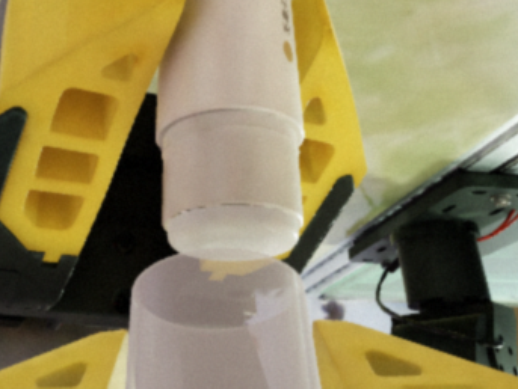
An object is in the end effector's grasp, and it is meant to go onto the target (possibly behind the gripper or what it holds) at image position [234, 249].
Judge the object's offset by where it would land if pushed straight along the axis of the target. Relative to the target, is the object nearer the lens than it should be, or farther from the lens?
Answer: Nearer
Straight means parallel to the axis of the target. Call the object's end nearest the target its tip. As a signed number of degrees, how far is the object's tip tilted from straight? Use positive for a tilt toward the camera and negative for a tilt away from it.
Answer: -15°
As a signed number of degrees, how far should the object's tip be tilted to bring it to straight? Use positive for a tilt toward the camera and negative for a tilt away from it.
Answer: +15°
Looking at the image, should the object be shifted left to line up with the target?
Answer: No
